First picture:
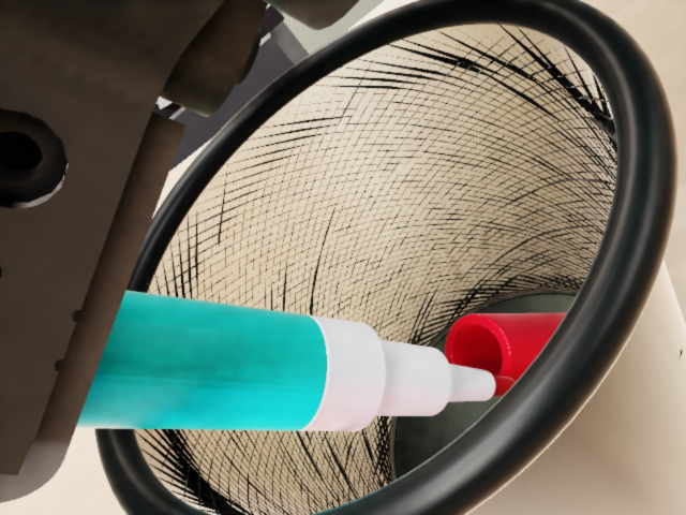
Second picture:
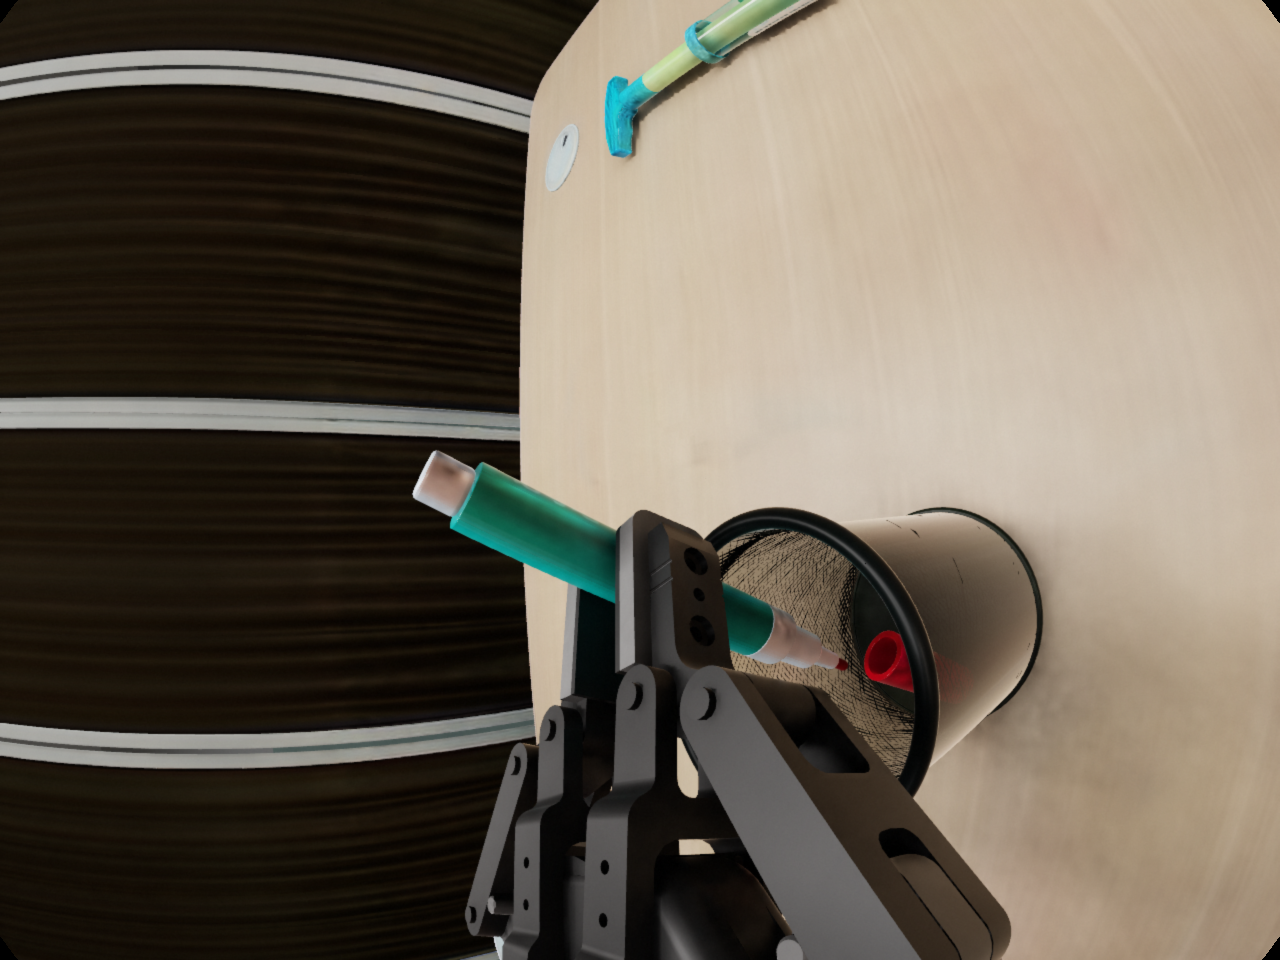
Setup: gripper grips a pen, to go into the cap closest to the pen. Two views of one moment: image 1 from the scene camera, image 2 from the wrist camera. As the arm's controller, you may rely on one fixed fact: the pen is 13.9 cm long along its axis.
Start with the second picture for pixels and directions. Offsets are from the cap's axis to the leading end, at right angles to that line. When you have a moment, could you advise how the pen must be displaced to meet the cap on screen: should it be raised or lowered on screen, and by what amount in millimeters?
Raised, 7.5 mm

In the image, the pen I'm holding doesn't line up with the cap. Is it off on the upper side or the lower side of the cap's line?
lower

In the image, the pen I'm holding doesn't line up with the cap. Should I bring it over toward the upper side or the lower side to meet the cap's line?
upper

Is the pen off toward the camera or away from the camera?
away from the camera

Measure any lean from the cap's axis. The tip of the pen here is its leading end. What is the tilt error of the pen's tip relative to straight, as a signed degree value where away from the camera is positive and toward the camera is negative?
+11°

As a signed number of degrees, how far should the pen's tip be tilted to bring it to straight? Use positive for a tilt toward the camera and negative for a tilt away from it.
+11°

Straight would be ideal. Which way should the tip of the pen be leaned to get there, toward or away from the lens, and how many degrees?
Toward the lens, 11°
